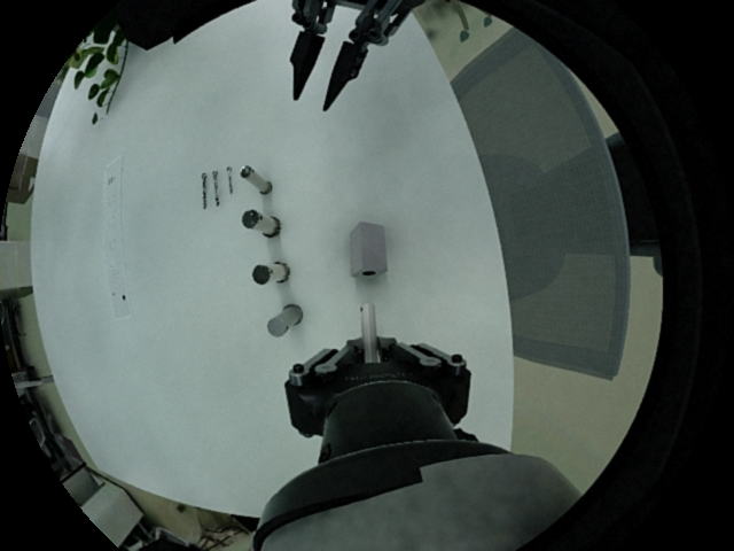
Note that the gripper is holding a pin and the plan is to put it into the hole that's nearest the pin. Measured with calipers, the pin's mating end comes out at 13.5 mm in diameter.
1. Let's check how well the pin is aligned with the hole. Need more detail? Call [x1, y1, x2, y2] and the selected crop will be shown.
[290, 230, 410, 350]
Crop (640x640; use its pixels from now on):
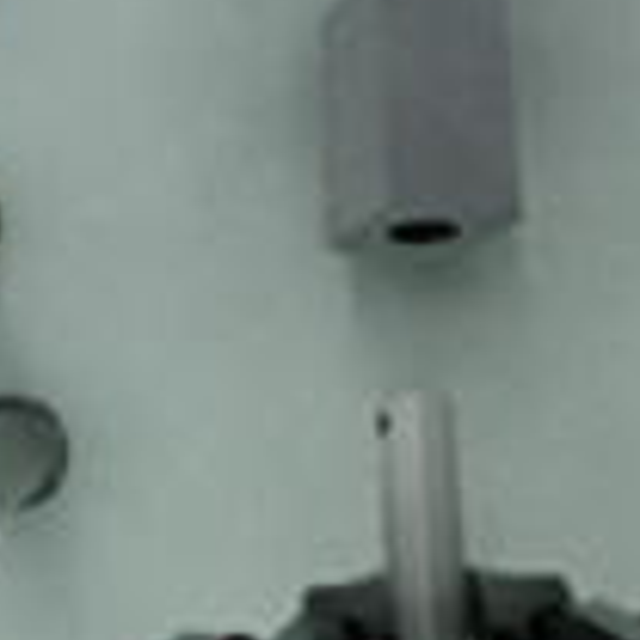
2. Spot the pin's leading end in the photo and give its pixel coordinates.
[415, 406]
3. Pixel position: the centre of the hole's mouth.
[423, 232]
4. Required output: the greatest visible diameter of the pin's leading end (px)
77 px
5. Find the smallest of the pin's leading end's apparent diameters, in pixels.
28 px
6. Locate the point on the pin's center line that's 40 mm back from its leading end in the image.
[428, 626]
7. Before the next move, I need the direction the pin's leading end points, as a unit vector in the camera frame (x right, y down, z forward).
[-0.05, -0.88, 0.47]
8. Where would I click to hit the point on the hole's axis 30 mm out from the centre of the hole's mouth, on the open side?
[431, 388]
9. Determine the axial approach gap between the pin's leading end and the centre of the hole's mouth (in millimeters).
34.2 mm
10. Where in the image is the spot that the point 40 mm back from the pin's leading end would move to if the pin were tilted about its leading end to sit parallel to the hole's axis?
[426, 631]
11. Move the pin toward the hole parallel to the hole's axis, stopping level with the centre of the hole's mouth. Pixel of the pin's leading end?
[407, 224]
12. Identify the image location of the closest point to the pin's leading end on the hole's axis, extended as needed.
[432, 411]
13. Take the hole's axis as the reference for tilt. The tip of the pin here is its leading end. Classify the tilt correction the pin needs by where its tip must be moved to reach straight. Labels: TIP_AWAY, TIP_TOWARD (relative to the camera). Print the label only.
TIP_TOWARD
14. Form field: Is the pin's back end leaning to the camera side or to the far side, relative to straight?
The back end leans 11° to the camera side.
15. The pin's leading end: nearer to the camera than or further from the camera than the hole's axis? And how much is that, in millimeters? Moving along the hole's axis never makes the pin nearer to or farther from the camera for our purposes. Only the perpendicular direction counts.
Can't tell exactly from this view: probably between 14.0 mm nearer and 2.0 mm further. A closer look or another angle would help.
